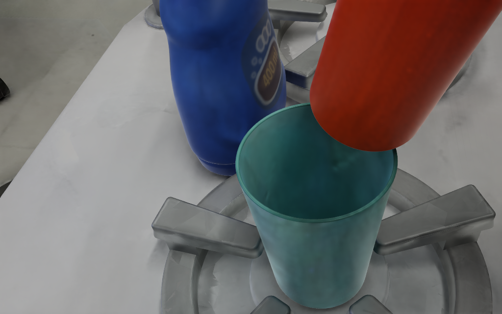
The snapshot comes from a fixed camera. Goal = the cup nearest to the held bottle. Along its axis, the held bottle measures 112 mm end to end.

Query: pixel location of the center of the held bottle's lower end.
(365, 103)

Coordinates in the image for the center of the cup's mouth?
(314, 155)

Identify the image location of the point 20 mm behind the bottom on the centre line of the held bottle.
(385, 61)

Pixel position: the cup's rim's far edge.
(317, 103)

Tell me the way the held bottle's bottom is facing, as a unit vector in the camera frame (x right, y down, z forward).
[-0.07, 0.47, 0.88]

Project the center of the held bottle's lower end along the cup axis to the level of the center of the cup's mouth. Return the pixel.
(364, 121)

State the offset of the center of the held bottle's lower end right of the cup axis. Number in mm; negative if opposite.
15.2

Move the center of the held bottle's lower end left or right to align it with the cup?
Left

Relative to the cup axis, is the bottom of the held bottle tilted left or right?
Left

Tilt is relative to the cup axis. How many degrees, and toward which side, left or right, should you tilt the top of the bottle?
13 degrees, left

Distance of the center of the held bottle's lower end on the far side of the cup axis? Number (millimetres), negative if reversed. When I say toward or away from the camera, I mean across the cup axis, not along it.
14.8

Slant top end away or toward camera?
away

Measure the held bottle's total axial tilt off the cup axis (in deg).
18
